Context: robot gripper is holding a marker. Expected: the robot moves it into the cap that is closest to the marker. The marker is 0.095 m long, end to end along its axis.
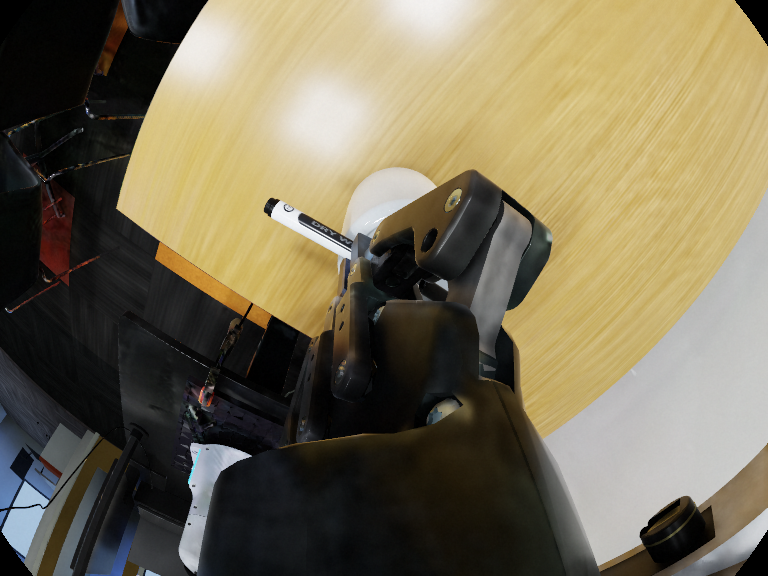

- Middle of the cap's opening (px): [421, 284]
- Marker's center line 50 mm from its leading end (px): [341, 245]
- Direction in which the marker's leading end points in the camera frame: [0.86, 0.48, 0.17]
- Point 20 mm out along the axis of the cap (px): [392, 266]
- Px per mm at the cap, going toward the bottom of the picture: 1.8

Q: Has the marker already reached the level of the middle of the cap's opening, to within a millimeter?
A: Yes
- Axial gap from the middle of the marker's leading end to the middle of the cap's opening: 0.0 mm
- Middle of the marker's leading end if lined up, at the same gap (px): [421, 284]
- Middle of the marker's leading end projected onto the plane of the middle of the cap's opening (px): [423, 291]

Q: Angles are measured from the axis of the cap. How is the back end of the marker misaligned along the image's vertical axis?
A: Tilted down

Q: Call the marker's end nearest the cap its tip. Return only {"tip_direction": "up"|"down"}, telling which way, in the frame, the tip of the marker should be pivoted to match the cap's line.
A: {"tip_direction": "down"}

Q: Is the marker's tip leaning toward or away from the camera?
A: It's leaning toward the camera.

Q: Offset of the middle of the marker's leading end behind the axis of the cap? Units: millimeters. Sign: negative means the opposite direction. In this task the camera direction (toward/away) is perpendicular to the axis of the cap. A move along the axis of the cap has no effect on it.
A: -8.2

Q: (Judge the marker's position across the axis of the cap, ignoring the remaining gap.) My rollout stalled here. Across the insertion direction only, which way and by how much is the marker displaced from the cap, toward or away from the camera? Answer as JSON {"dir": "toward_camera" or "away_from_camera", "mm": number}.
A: {"dir": "toward_camera", "mm": 8.2}

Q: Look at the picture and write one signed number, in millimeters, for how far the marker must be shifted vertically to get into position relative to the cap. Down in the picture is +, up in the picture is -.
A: -3.0 mm

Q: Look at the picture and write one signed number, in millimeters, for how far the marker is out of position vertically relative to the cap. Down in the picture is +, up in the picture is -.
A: +3.0 mm
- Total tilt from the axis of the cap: 6.6°
